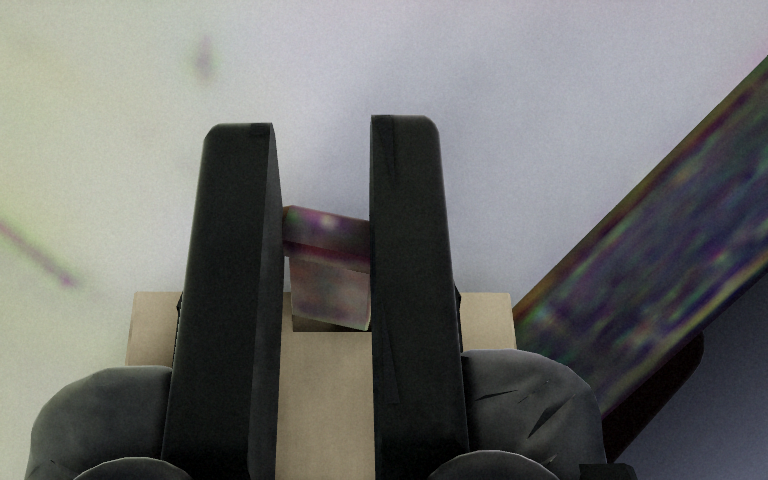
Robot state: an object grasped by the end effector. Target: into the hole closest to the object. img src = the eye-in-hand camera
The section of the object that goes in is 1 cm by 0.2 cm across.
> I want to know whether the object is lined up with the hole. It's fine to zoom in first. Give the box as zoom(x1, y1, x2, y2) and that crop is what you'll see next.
zoom(270, 190, 440, 360)
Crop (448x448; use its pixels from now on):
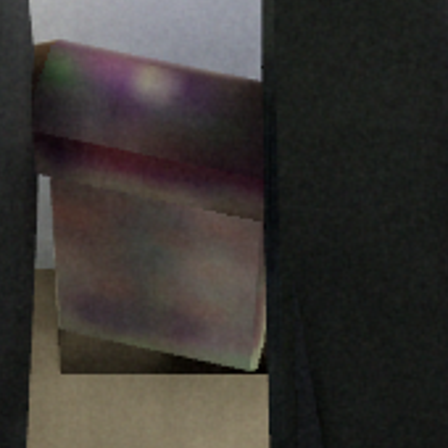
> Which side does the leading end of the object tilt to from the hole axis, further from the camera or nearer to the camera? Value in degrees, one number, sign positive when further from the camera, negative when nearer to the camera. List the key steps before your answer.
Leading end at (160,336)
20 mm back along its center line: (161,94)
If it were straight, that would be at (167,110)
The difference has a component of 16.0 px further from the camera
At about 19.7 px/mm, that's 16.0 / 19.7 = 0.8 mm
Its tail end leans asin(0.8 / 20) = 2° that way, so its leading end points nearer to the camera
=> -2
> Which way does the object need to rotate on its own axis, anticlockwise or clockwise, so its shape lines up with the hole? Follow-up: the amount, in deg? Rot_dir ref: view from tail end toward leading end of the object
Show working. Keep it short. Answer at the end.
Across its leading end, its midline runs from (61,315) to (259,358)
Matched to the hole, that would run from (57,337) to (262,336)
So it's rolled about 15° clockwise
=> Anticlockwise, 15°
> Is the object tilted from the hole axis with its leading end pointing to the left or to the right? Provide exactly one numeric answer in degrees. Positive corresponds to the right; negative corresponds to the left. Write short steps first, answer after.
Leading end at (160,336)
20 mm back along its center line: (161,94)
If it were straight, that would be at (167,110)
The difference has a component of 6.8 px to the left
At about 23.76 px/mm, that's 6.8 / 23.76 = 0.3 mm
Its tail end leans asin(0.3 / 20) = 1° that way, so its leading end points to the right
=> 1
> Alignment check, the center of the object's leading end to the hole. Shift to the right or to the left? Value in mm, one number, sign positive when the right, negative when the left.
0.7
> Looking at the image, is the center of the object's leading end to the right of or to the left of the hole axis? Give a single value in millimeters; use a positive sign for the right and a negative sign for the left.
-0.7
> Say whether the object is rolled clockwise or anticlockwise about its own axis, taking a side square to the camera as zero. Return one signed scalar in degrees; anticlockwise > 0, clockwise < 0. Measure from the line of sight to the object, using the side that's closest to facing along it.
-14
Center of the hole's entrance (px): (173,342)
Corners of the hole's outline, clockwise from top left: (57,311), (288,312), (291,374), (56,374)
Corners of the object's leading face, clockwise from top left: (67,298), (264,341), (254,375), (56,332)
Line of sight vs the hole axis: 28°
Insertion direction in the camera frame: [-0.06, 0.55, 0.83]
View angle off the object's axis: 31°
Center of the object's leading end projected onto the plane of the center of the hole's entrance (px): (159,345)
